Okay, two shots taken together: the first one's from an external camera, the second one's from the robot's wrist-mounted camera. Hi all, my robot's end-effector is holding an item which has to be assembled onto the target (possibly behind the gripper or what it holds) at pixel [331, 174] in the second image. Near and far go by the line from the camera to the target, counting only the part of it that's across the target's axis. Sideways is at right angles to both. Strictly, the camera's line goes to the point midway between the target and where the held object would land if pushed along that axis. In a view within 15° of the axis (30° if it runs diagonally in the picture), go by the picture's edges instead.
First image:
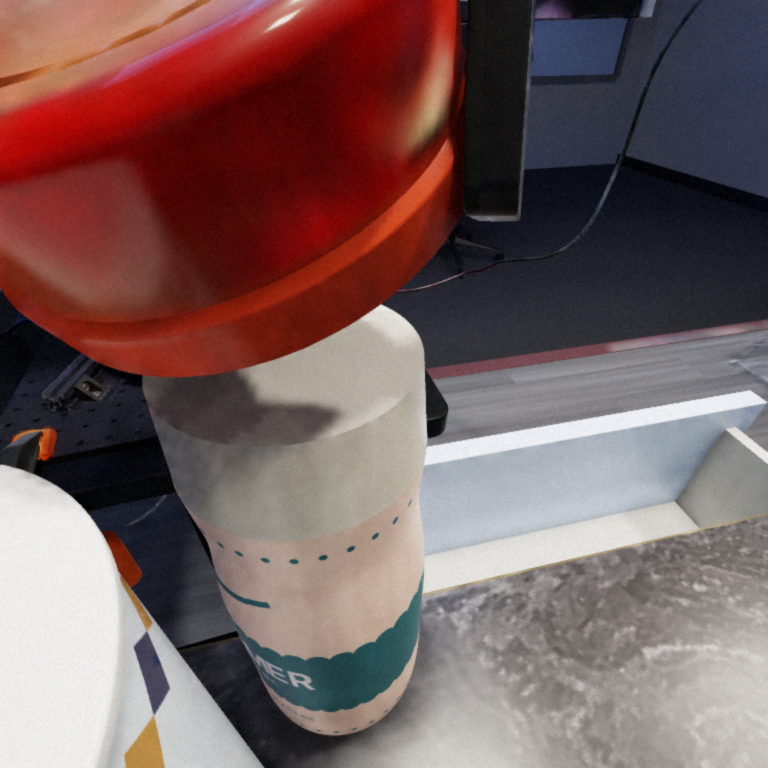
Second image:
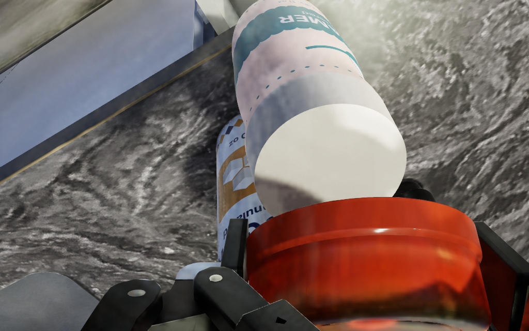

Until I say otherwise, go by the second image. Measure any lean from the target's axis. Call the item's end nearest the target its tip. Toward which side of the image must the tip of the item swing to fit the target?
Left

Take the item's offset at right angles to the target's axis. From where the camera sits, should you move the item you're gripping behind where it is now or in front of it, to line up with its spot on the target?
In front

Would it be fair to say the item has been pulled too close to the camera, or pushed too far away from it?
pushed

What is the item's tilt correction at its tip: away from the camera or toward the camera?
The tip needs 22° away from the camera.

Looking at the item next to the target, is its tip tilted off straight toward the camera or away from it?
Its tip is tilted off toward the camera.
